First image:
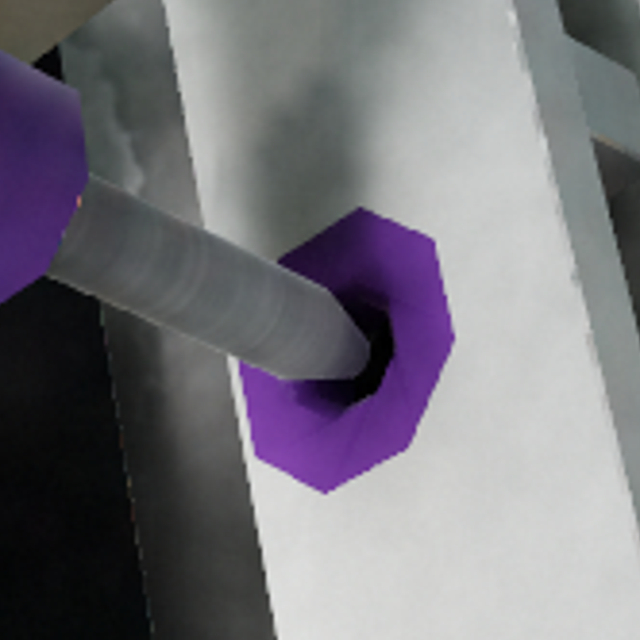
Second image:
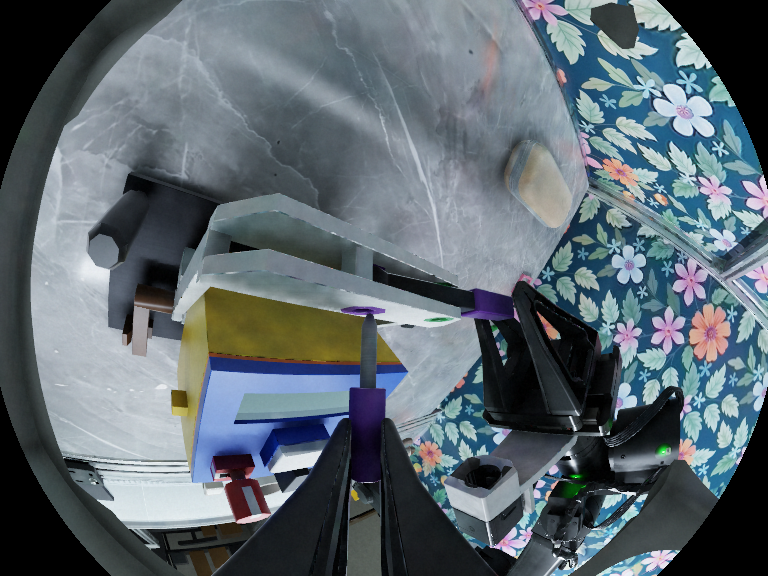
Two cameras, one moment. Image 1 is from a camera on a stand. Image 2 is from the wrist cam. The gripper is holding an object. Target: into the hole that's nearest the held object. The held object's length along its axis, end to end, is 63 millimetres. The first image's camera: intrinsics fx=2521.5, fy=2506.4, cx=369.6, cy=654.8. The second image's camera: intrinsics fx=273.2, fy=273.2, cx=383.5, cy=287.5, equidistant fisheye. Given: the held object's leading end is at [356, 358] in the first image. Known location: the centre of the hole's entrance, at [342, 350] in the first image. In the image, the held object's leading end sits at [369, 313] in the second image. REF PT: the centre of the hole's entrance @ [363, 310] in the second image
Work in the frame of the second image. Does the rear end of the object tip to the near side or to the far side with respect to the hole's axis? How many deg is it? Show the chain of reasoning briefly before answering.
If it were straight, the object would be seen about 80° from end-on
It's seen about 76° from end-on
Its rear end leans 80 - 76 = 4° to the near side, so its leading end points to the far side
Final answer: near side, 4°

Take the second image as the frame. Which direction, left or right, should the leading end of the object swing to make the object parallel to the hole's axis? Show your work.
Leading end at [369, 313]
50 mm back along its center line: [366, 445]
If it were straight, that would be at [370, 443]
The difference has a component of 3.6 px left
At about 2.71 px/mm, that's 3.6 / 2.71 = 1.3 mm
Its rear end leans asin(1.3 / 50) = 1° that way, so its leading end points right
Final answer: left

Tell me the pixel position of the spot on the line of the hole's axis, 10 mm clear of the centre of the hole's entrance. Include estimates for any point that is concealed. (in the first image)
[228, 307]

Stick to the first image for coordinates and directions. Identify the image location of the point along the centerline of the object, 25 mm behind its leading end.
[49, 215]

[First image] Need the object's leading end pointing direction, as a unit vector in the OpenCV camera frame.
[0.65, 0.22, 0.72]

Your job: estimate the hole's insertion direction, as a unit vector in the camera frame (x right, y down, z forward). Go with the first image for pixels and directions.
[0.66, 0.16, 0.73]

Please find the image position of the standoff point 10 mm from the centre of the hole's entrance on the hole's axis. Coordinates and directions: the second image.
[363, 336]

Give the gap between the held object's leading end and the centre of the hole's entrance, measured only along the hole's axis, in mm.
1.1 mm

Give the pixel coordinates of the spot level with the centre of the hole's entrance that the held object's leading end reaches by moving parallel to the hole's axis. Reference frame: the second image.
[369, 311]

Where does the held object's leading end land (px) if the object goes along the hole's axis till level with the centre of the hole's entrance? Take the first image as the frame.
[369, 362]
